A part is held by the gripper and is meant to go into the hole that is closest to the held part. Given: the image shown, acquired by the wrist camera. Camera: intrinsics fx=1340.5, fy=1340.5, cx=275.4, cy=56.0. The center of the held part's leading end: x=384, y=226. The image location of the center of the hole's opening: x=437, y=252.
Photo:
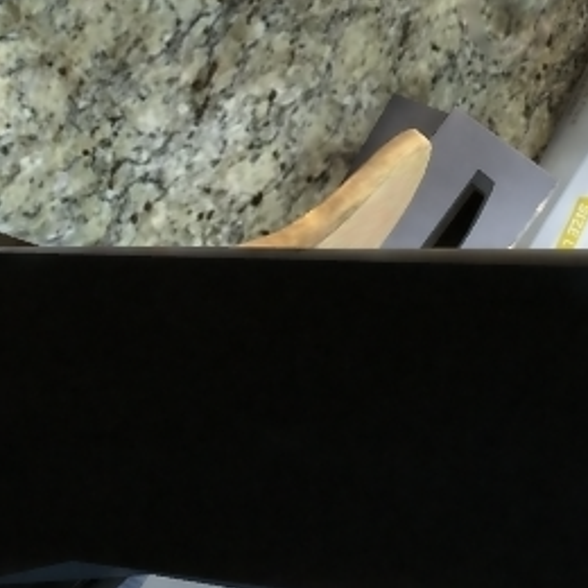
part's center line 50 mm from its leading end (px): x=338, y=241
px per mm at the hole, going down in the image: 2.4
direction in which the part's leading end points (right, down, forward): [0.30, 0.05, 0.95]
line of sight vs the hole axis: 4°
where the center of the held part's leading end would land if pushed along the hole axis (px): x=437, y=255
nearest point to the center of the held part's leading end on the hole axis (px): x=385, y=221
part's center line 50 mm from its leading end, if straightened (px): x=362, y=213
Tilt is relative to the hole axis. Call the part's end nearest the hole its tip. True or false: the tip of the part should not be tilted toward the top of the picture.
True
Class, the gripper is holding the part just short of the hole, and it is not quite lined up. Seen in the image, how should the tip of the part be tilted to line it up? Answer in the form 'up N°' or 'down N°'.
down 8°
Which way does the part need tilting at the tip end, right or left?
Left
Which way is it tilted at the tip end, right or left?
right
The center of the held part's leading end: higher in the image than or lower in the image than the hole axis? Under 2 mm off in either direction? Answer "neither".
neither
